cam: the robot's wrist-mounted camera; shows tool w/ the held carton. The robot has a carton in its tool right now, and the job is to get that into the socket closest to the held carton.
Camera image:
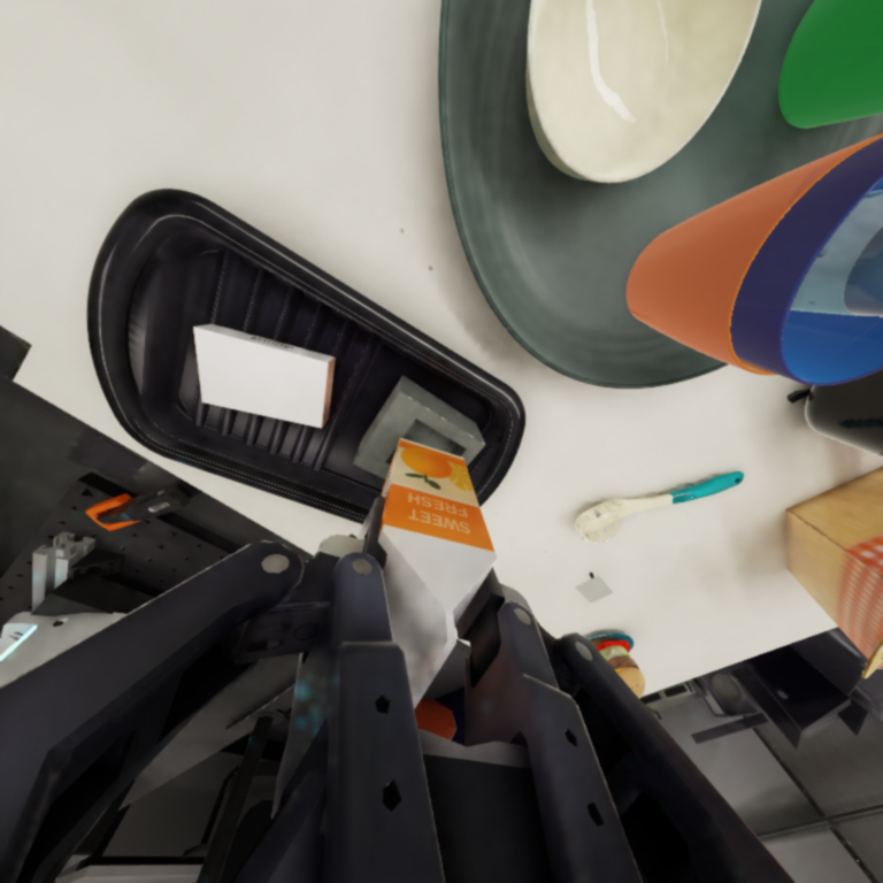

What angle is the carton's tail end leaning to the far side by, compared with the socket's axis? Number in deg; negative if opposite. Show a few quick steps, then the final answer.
Leading end at (422, 474)
50 mm back along its center line: (422, 532)
If it were straight, that would be at (424, 540)
The difference has a component of 7.6 px to the near side
At about 1.62 px/mm, that's 7.6 / 1.62 = 4.7 mm
Its tail end leans asin(4.7 / 50) = 5° that way, so its leading end points to the far side
Answer: -5
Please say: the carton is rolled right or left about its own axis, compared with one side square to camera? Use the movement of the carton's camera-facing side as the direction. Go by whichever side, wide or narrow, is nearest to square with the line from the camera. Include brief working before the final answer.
Across its leading end, its midline runs from (390, 464) to (452, 482)
Square to the camera, that would run from (389, 474) to (454, 473)
So it's rolled about 19° right
Answer: right
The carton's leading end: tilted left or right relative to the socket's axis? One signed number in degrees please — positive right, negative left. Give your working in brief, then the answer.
Leading end at (422, 474)
50 mm back along its center line: (422, 532)
If it were straight, that would be at (424, 540)
The difference has a component of 1.6 px left
At about 2.3 px/mm, that's 1.6 / 2.3 = 0.7 mm
Its tail end leans asin(0.7 / 50) = 1° that way, so its leading end points right
Answer: 1
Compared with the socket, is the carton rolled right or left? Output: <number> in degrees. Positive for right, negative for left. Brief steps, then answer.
Across its leading end, its midline runs from (390, 464) to (452, 482)
Matched to the socket, that would run from (394, 458) to (448, 488)
So it's rolled about 14° left
Answer: -14
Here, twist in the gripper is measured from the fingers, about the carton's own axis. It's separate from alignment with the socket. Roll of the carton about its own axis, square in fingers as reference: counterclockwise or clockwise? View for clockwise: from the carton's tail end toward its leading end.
counterclockwise
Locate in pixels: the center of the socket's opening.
(426, 455)
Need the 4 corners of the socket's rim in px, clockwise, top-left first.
(416, 418), (467, 449), (434, 487), (385, 462)
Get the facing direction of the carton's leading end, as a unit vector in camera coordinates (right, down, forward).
[-0.07, -0.40, 0.92]
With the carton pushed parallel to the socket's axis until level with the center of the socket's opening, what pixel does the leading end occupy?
(421, 456)
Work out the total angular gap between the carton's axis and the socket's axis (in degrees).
5°
